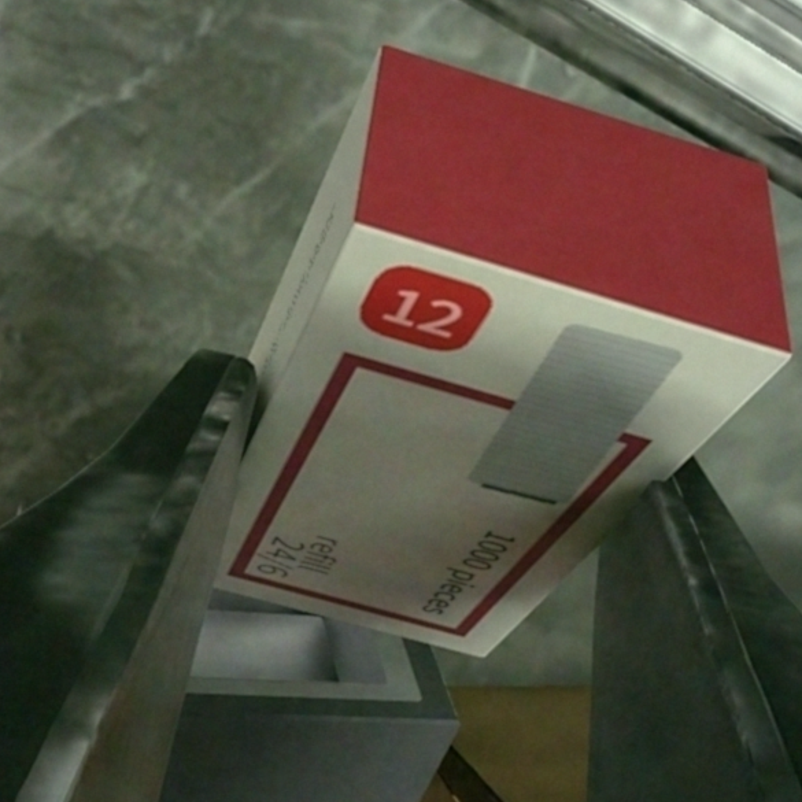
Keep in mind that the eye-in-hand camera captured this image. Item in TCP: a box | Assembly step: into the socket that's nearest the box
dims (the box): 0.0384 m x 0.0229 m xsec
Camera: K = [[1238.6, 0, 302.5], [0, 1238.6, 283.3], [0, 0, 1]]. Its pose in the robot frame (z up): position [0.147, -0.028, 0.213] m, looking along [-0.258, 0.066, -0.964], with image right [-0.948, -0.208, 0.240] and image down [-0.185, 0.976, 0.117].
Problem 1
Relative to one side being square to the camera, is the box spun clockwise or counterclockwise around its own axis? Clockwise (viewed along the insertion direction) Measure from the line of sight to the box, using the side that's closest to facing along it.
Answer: Counterclockwise

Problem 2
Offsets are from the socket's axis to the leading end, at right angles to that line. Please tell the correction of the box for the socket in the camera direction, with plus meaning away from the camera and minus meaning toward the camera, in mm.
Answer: +2.1 mm

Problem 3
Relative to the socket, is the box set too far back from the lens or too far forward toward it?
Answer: Too far forward toward the lens, 2.1 mm.

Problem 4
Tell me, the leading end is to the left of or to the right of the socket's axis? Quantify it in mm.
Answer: Right, 10.3 mm

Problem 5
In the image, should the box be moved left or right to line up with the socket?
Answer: Left

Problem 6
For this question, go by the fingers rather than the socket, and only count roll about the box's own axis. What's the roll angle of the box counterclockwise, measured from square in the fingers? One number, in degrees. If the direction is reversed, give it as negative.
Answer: 1

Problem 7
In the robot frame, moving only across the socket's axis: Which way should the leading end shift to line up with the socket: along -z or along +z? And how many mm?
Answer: -z, 5.2 mm

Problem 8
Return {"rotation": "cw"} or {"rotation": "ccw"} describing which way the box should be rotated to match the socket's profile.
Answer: {"rotation": "ccw"}

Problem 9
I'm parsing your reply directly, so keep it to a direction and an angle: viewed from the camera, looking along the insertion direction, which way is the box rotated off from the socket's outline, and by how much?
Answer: clockwise 14°

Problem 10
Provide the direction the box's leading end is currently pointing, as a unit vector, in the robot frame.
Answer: [-0.05, 0.69, -0.72]

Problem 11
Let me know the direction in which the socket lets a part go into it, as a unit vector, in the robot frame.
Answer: [0.00, 0.90, -0.44]

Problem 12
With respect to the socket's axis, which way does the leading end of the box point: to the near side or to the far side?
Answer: Far side

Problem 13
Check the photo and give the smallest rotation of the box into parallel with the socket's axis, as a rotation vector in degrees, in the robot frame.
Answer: [21, -1, -3]

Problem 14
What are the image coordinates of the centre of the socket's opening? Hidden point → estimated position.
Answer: (235, 608)

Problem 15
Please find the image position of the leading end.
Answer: (347, 537)

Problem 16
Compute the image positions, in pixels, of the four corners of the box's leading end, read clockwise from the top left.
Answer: (219, 423), (492, 499), (484, 659), (184, 581)

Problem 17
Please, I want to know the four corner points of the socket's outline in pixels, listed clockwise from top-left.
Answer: (88, 535), (347, 555), (388, 684), (99, 672)

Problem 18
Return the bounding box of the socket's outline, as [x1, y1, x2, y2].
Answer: [88, 535, 388, 684]

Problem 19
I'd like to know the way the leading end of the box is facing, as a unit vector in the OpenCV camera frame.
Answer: [-0.27, 0.60, 0.76]

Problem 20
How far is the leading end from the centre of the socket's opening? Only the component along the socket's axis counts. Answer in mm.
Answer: 20.6 mm

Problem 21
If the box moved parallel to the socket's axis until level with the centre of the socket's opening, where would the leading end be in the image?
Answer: (300, 648)
